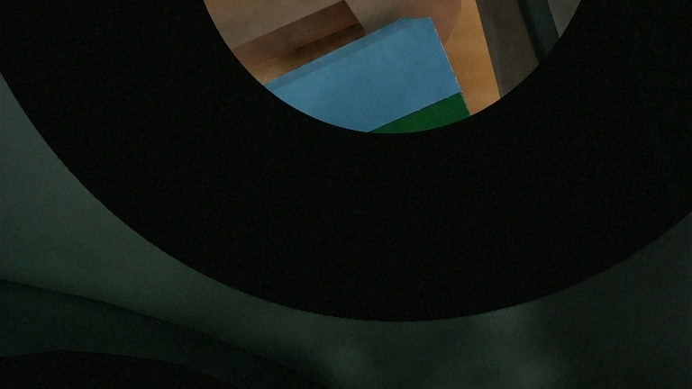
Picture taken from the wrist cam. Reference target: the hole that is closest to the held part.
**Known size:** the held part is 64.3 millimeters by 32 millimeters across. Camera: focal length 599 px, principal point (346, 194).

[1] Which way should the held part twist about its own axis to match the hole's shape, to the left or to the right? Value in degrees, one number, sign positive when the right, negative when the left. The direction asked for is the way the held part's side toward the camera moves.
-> 0
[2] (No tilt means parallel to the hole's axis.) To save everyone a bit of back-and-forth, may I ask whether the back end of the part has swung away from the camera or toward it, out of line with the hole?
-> Toward
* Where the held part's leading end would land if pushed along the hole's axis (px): (309, 69)
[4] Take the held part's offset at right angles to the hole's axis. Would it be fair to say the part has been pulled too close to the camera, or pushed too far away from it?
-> pushed
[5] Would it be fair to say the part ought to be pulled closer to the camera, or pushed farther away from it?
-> pulled
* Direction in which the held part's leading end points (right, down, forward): [-0.27, -0.89, 0.38]
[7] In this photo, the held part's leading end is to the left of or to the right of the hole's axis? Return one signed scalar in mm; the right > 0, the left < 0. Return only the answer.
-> 17.1
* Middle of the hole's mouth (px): (242, 82)
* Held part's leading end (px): (316, 93)
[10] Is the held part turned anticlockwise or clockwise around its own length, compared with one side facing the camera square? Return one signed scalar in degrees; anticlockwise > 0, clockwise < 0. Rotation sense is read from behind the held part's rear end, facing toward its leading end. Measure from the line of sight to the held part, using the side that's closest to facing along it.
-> 14
